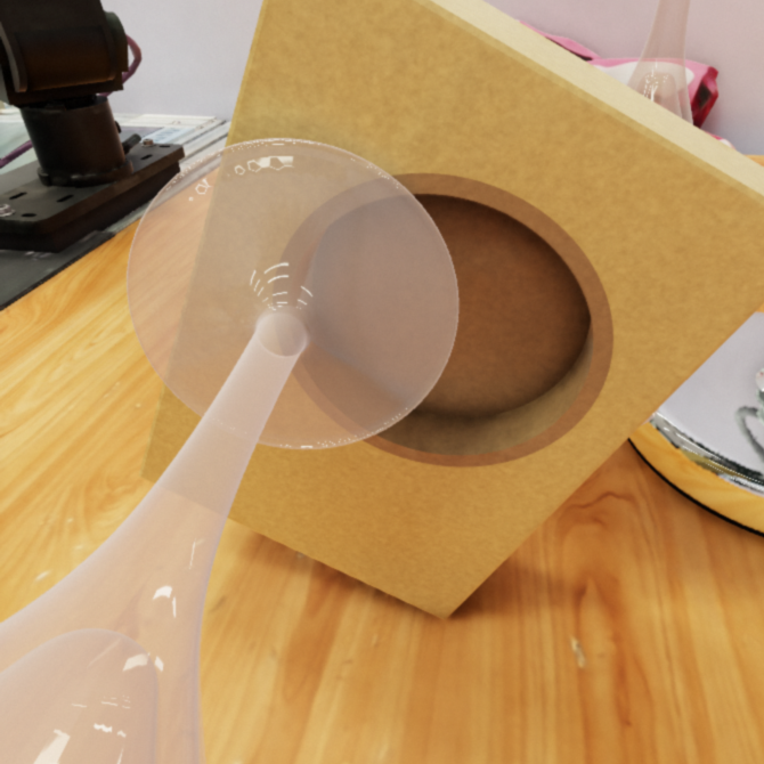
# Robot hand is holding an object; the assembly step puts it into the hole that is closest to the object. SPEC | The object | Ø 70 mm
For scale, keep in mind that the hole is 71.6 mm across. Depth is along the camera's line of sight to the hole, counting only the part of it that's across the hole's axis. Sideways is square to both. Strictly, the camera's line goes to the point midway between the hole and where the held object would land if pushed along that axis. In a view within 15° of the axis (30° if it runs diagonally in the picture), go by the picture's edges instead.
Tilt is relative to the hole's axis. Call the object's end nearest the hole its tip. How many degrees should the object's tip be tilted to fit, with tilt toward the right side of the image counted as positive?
6°
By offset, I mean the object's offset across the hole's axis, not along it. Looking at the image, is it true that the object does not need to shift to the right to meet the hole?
No
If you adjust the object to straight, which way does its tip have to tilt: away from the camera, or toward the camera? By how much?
Toward the camera, 16 degrees
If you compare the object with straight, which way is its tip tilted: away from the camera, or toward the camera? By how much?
Away from the camera, 16 degrees
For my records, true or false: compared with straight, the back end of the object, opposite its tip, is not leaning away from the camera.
True
